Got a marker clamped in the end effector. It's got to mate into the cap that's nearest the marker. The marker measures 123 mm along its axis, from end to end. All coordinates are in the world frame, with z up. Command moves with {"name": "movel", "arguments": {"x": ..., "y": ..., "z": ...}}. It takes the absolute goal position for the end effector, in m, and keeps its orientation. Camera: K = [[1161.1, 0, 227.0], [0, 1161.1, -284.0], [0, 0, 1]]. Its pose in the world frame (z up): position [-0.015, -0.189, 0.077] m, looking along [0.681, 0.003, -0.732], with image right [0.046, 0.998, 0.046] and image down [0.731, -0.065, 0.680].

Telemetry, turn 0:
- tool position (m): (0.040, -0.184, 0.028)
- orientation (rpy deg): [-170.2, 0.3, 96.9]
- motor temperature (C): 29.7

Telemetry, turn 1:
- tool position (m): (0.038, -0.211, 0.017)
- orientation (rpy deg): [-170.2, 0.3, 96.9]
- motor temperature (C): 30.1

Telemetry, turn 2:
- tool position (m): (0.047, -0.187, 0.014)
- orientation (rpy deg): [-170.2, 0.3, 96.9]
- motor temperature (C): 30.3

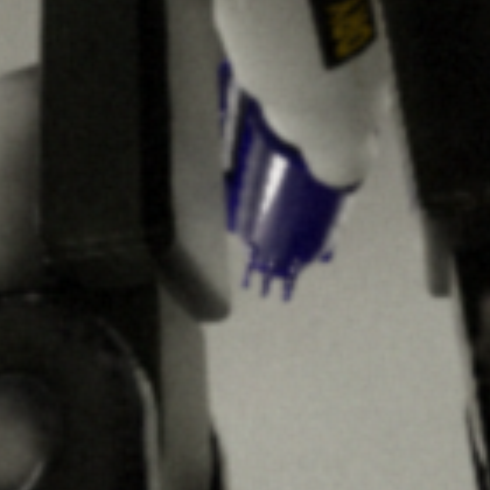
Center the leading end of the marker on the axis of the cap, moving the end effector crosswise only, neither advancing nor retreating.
{"name": "movel", "arguments": {"x": 0.047, "y": -0.188, "z": 0.000}}
